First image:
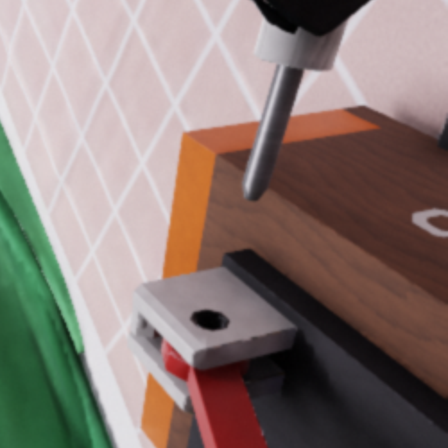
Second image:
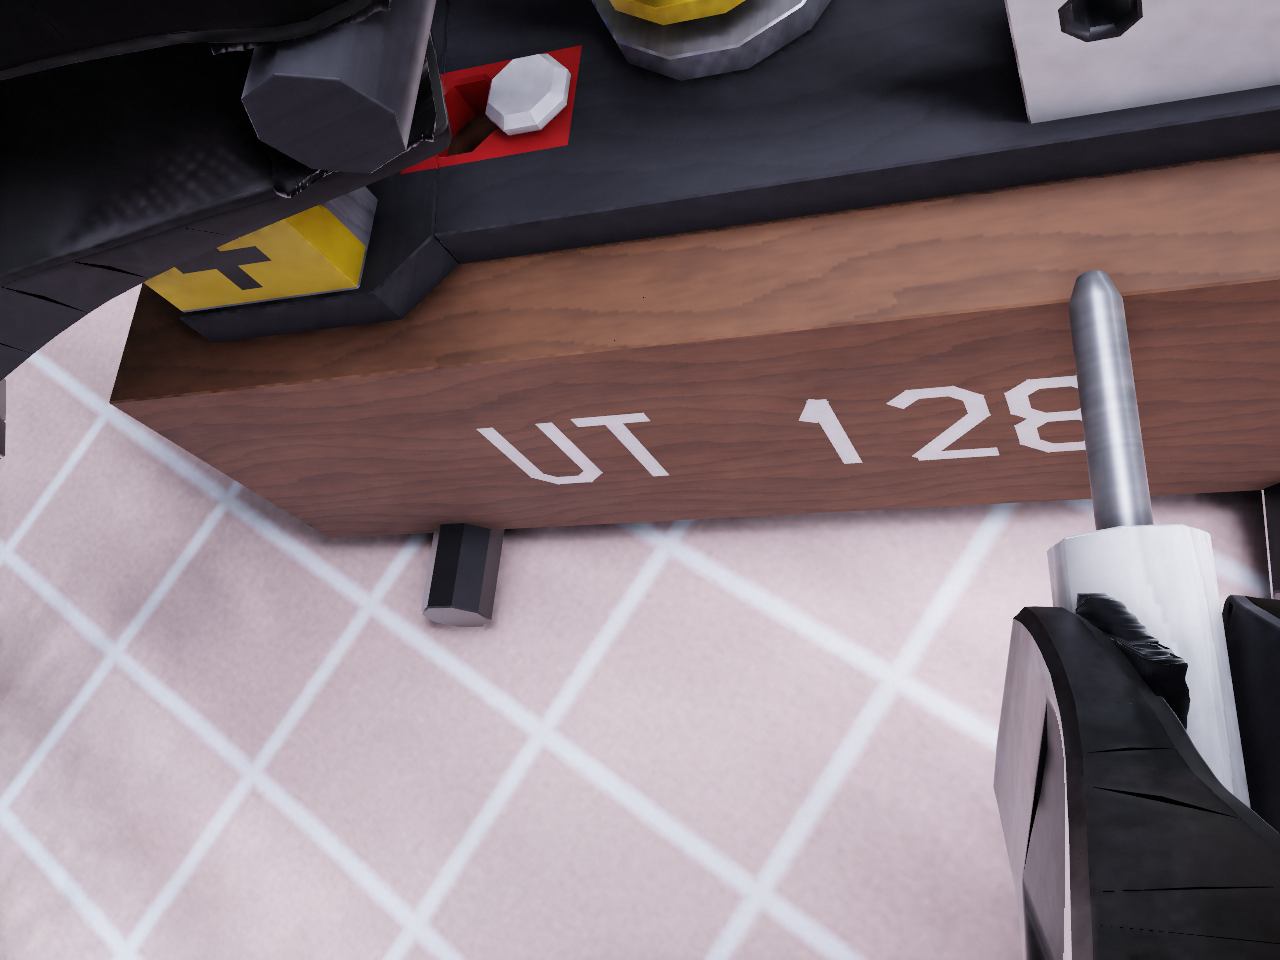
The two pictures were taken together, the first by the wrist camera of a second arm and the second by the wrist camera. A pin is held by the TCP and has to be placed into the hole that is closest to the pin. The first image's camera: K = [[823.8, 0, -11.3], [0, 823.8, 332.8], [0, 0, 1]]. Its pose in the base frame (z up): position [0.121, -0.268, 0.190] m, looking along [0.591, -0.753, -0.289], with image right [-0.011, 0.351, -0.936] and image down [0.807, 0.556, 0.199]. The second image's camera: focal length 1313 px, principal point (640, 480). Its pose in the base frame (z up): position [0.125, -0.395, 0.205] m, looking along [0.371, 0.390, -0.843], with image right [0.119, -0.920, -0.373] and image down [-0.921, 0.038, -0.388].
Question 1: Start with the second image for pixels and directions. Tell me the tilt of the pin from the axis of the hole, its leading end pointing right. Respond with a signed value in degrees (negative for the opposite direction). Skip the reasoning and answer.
-5
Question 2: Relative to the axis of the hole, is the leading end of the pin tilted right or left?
left
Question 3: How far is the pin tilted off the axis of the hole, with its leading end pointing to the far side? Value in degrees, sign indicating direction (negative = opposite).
-10
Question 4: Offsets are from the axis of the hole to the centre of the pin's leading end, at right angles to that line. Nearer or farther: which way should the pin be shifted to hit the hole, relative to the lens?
Nearer
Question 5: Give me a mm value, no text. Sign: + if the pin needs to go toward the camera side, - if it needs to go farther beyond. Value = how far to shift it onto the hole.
3
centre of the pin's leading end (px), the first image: (250, 199)
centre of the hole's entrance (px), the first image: (210, 320)
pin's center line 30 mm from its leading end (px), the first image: (298, 40)
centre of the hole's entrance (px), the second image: (1100, 12)
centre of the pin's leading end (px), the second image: (1091, 274)
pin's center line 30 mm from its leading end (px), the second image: (1131, 581)
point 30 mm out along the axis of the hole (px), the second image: (1111, 264)
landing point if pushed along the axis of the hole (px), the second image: (1082, 34)
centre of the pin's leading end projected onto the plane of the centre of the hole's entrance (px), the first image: (225, 322)
